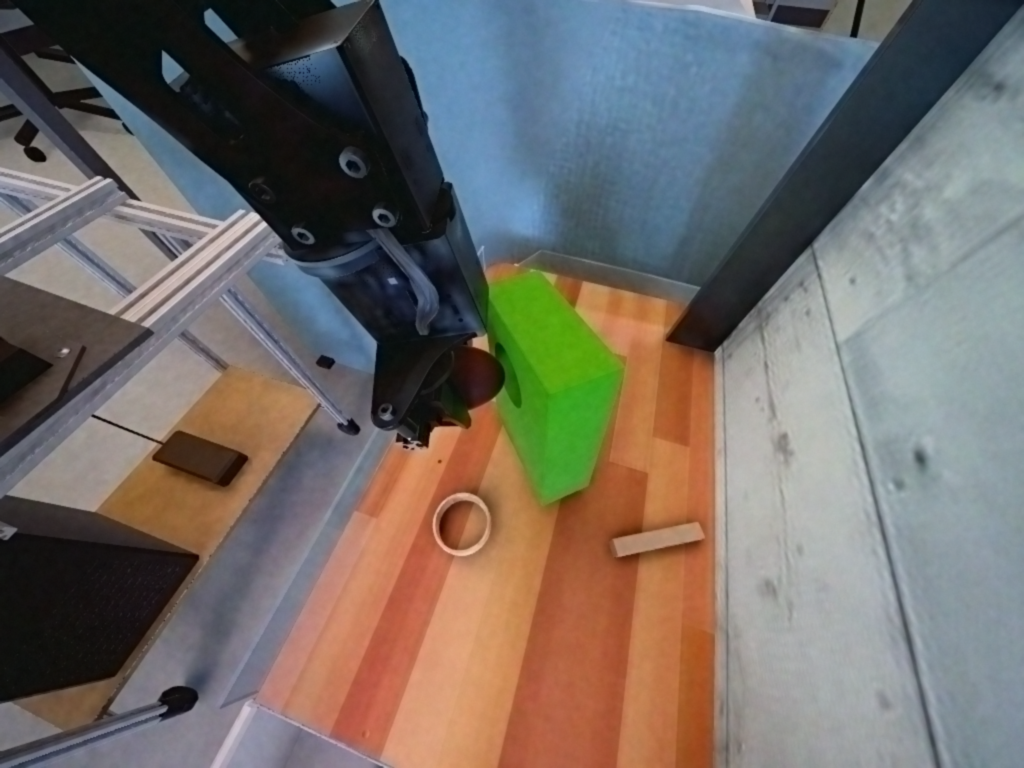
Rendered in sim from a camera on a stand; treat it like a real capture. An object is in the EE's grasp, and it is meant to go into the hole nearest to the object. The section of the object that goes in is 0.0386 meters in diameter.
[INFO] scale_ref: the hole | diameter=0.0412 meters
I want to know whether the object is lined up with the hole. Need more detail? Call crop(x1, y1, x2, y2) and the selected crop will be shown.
crop(420, 290, 570, 440)
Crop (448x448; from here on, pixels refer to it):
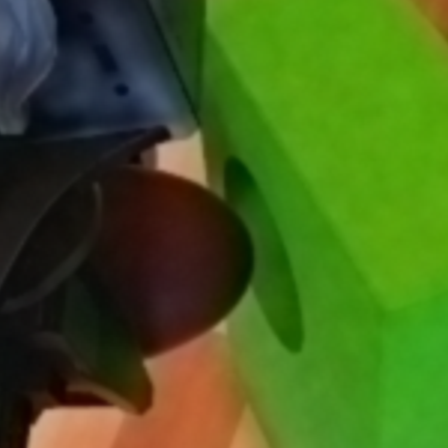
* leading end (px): (254, 252)
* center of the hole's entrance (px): (261, 255)
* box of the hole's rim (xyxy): [223, 156, 303, 353]
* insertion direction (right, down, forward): [0.92, -0.32, 0.22]
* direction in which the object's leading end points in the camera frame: [1.00, -0.09, 0.00]
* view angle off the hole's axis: 78°
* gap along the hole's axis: 3.1 mm
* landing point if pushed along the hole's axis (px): (269, 247)
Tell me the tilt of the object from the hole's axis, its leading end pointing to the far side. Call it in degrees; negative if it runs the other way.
-13
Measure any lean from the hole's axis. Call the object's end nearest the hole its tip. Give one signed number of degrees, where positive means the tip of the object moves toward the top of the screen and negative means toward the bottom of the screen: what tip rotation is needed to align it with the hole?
14
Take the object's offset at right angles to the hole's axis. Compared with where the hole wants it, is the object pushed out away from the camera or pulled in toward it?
Pulled in
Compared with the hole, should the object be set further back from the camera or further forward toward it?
Further back
